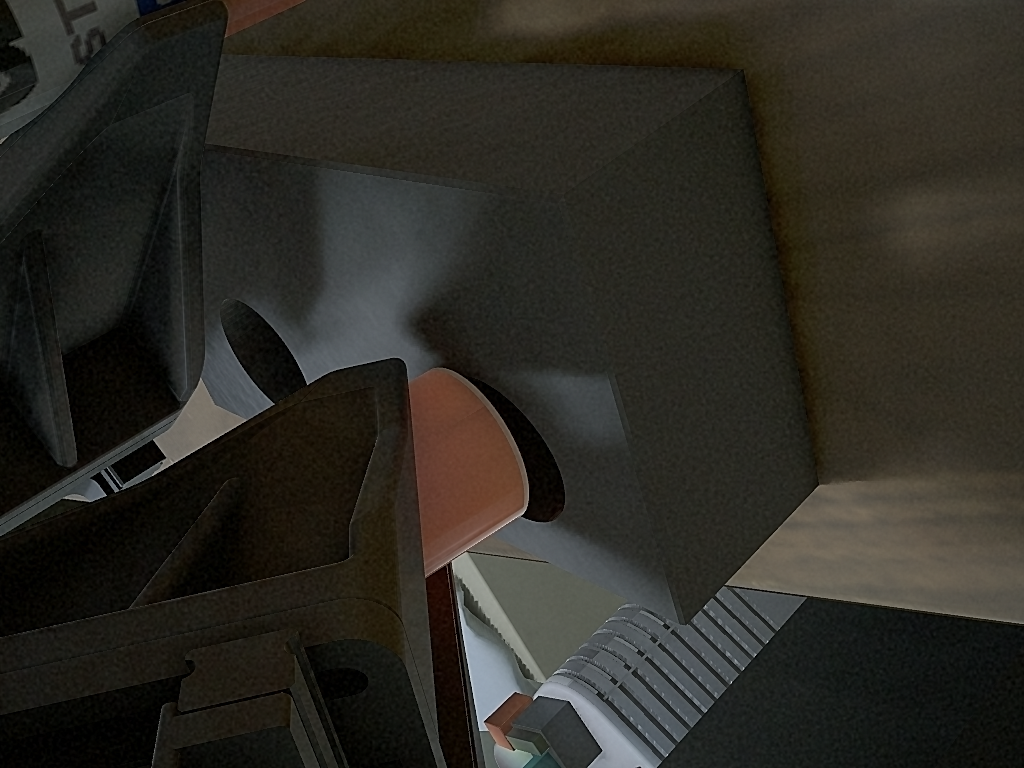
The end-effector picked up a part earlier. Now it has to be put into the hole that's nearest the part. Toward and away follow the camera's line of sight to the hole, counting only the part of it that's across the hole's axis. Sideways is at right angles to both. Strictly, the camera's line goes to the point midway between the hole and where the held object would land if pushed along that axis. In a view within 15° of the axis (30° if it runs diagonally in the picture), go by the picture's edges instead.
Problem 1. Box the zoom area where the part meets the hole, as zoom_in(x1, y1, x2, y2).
zoom_in(360, 340, 630, 610)
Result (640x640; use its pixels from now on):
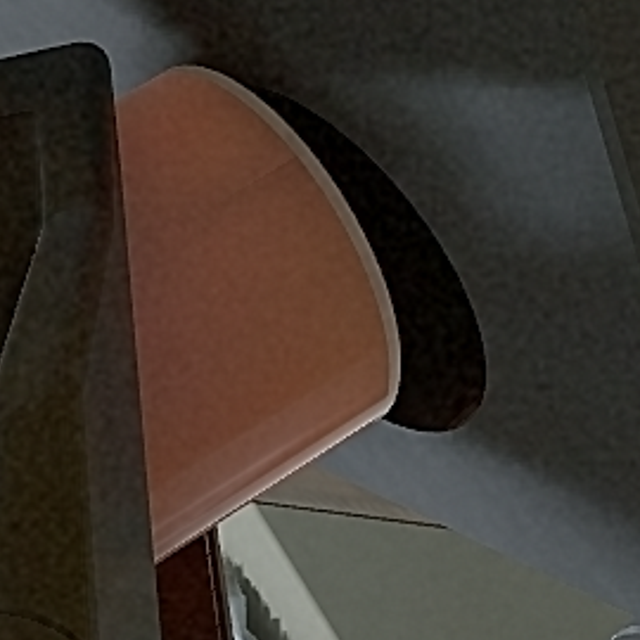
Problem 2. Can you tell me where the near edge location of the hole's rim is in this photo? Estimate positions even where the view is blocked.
(407, 198)
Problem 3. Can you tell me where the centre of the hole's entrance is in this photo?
(327, 261)
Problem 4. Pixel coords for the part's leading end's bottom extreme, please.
(380, 418)
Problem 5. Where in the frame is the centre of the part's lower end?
(269, 246)
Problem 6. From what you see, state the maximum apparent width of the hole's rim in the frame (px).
426 px
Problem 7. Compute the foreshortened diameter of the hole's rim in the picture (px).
189 px
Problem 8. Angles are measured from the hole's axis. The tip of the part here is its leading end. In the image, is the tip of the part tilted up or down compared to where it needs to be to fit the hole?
down
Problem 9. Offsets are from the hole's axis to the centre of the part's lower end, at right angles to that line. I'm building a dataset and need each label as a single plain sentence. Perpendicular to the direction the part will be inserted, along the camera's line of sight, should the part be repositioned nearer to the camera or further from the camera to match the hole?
It should be repositioned nearer to the camera.
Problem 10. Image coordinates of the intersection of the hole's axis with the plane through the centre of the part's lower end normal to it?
(307, 277)
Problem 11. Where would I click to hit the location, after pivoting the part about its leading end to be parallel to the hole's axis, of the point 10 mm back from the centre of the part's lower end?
(162, 333)
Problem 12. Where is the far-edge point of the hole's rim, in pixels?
(257, 315)
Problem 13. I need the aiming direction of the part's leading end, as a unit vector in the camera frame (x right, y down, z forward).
[0.76, -0.45, 0.47]
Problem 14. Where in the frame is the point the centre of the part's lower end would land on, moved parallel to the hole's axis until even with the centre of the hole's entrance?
(289, 230)
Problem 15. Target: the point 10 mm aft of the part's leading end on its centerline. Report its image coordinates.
(150, 319)
